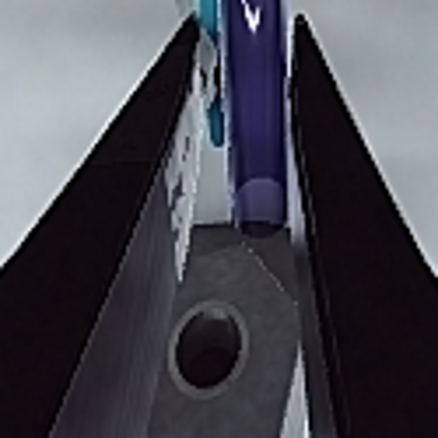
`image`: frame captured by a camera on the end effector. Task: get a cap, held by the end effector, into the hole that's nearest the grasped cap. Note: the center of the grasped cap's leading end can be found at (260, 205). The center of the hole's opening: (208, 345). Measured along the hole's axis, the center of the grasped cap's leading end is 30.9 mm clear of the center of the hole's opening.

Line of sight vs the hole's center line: 32°
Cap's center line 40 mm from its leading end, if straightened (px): (254, 22)
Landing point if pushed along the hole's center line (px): (264, 327)

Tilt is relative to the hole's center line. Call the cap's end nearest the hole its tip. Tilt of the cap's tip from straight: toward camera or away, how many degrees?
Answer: Away, 4°

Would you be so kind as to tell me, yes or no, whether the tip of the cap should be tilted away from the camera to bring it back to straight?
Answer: No

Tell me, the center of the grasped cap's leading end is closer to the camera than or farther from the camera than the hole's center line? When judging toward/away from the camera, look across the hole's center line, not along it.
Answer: Farther

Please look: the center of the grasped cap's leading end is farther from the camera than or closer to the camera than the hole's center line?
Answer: Farther

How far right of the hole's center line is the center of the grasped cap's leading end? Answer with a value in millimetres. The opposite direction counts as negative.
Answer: 11.4
